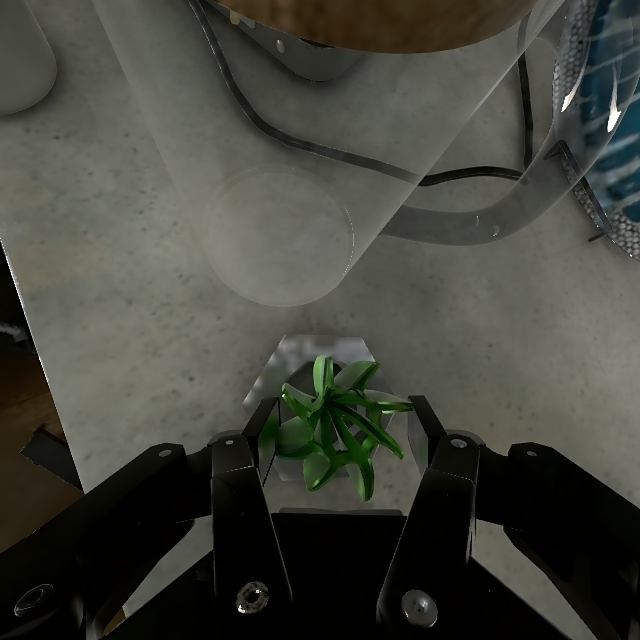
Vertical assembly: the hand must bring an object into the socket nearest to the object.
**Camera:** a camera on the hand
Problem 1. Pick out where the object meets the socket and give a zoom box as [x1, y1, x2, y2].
[240, 310, 410, 480]
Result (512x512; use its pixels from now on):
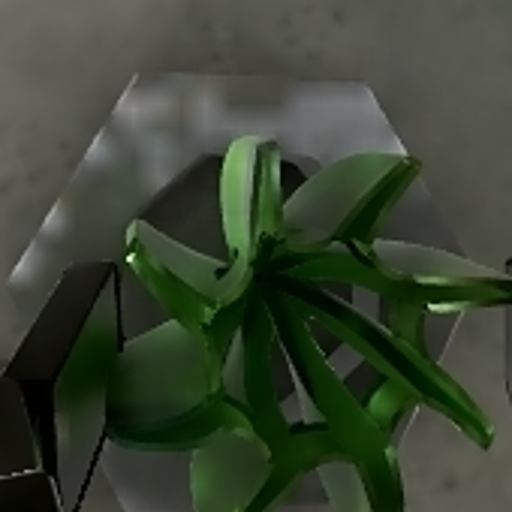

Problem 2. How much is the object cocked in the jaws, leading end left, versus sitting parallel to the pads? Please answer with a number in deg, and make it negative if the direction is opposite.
+14

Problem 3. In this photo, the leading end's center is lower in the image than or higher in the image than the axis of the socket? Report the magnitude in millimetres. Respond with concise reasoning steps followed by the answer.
Leading end at (257, 277), socket at (253, 282)
Gap along the axis ≈ 3.1 mm
Pushed straight in, it lands at (254, 276)
Its miss has a component of 5.9 px up in the image
Scale that way ≈ 5.48 px/mm
Offset = 5.9 / 5.48 = 1.1 mm
=> 1.1 mm higher

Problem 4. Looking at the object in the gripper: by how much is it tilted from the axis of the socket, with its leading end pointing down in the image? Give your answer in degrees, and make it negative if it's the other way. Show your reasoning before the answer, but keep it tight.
Leading end at (257, 277)
50 mm back along its center line: (324, 358)
If it were straight, that would be at (330, 298)
The difference has a component of 60.5 px down in the image
At about 7.77 px/mm, that's 60.5 / 7.77 = 7.8 mm
Its tail end leans asin(7.8 / 50) = 9° that way, so its leading end points up in the image
=> -9
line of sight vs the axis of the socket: 12°
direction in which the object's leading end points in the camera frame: [-0.16, 0.04, 0.99]
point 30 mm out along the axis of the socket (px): (289, 294)
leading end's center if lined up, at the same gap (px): (256, 283)
